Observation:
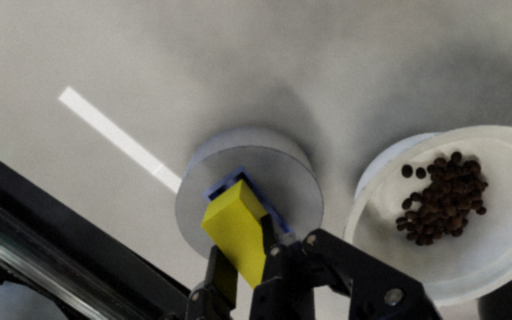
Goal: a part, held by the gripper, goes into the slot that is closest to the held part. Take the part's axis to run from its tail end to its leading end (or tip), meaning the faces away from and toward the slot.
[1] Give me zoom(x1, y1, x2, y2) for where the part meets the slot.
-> zoom(160, 130, 330, 300)
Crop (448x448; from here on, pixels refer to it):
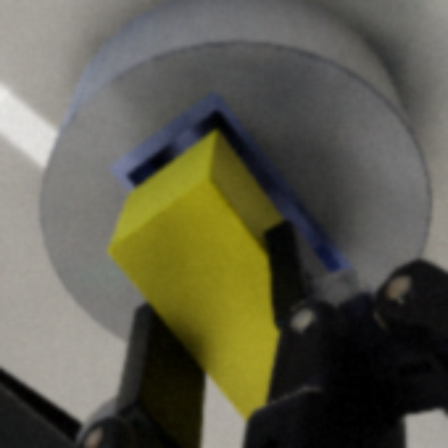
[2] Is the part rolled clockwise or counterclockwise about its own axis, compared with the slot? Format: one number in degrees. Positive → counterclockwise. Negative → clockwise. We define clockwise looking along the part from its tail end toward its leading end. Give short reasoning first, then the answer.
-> Across its leading end, its midline runs from (190, 274) to (284, 218)
Matched to the slot, that would run from (191, 274) to (284, 218)
So it's rolled about 0°
Answer: 0
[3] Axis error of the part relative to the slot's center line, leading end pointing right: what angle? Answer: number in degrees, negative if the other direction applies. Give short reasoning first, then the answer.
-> Leading end at (237, 246)
20 mm back along its center line: (236, 290)
If it were straight, that would be at (238, 298)
The difference has a component of 1.6 px left
At about 4.21 px/mm, that's 1.6 / 4.21 = 0.4 mm
Its tail end leans asin(0.4 / 20) = 1° that way, so its leading end points right
Answer: +1
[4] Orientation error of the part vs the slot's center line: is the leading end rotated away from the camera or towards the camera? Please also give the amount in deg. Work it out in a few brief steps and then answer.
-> Leading end at (237, 246)
20 mm back along its center line: (236, 290)
If it were straight, that would be at (238, 298)
The difference has a component of 7.6 px towards the camera
At about 3.34 px/mm, that's 7.6 / 3.34 = 2.3 mm
Its tail end leans asin(2.3 / 20) = 7° that way, so its leading end points away from the camera
Answer: away, 7°
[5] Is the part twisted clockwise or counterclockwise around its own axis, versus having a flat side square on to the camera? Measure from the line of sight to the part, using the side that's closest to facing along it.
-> counterclockwise
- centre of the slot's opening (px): (237, 223)
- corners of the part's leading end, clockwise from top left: (123, 188), (219, 128), (345, 303), (254, 354)
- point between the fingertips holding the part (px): (235, 290)
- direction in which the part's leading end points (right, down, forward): [-0.01, -0.31, 0.95]
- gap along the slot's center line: 10.4 mm
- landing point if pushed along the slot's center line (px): (236, 223)
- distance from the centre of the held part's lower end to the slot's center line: 0.2 mm
